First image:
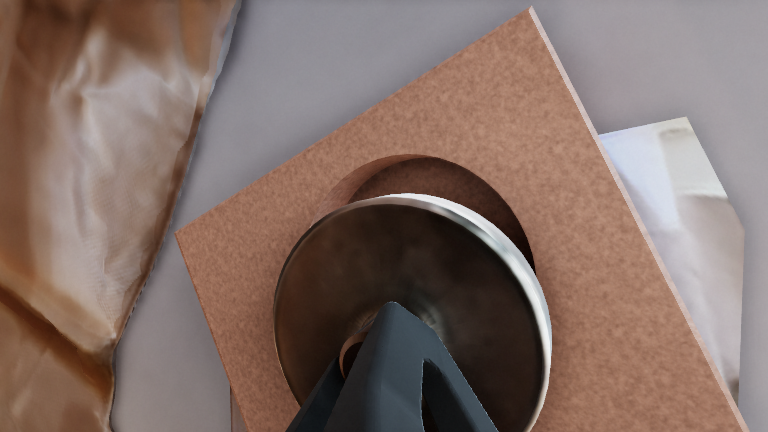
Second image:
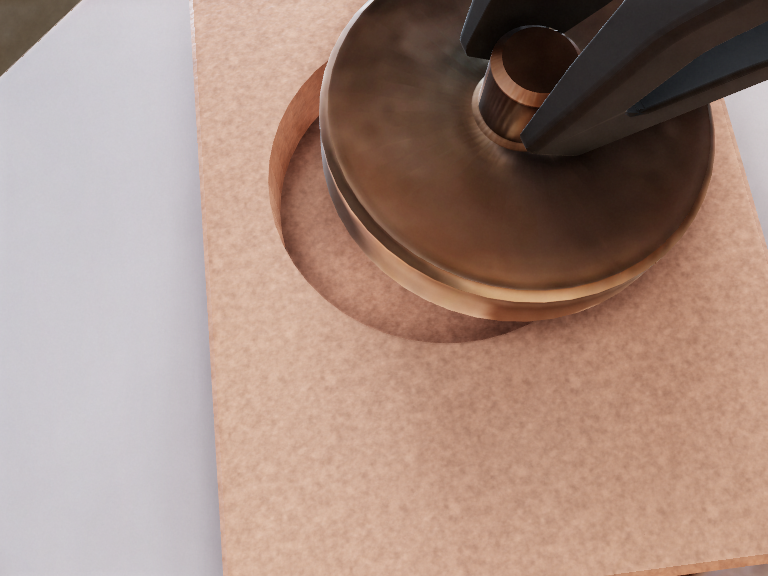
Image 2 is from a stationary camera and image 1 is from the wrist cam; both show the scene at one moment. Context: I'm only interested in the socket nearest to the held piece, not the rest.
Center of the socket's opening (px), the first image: (406, 279)
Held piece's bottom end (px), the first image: (411, 324)
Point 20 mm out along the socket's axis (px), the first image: (374, 295)
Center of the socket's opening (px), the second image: (442, 172)
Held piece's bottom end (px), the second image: (503, 147)
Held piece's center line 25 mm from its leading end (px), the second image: (536, 69)
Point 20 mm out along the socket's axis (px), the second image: (450, 122)
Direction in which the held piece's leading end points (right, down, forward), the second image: [-0.05, 0.31, 0.95]
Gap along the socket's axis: 8 mm
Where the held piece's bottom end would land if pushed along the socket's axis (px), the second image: (498, 166)
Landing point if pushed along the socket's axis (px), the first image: (421, 316)
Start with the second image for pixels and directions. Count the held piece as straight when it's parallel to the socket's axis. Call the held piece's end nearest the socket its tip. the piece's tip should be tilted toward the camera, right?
no
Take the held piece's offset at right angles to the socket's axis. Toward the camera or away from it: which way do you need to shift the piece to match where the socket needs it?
Toward
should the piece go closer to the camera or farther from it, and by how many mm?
closer to the camera, 4 mm
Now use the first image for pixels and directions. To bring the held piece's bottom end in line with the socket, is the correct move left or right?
Left
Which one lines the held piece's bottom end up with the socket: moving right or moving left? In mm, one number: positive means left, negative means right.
5
